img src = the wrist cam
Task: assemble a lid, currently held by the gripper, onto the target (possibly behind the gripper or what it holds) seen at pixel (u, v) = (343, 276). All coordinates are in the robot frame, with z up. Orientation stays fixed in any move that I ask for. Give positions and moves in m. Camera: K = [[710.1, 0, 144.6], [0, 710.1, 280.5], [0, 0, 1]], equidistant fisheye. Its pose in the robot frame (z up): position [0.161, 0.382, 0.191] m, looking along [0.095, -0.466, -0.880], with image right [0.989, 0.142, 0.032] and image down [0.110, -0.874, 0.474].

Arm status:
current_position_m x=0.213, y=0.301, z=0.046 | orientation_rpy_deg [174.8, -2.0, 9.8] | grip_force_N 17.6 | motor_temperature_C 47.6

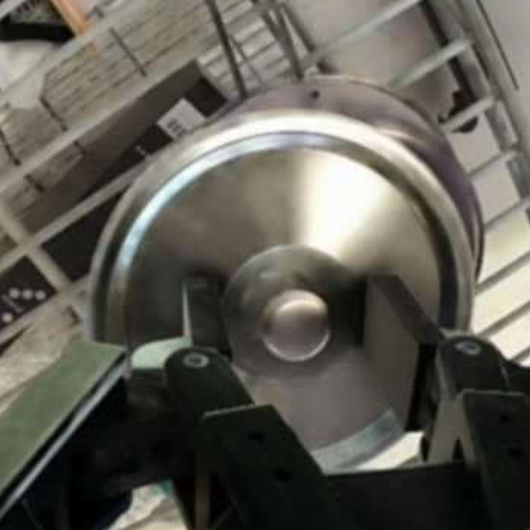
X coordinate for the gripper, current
0.213
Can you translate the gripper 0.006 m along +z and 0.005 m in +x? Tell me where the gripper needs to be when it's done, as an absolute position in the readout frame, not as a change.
x=0.218, y=0.301, z=0.052
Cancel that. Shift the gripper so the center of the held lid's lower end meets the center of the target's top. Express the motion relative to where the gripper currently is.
x=0.017, y=0.005, z=-0.013
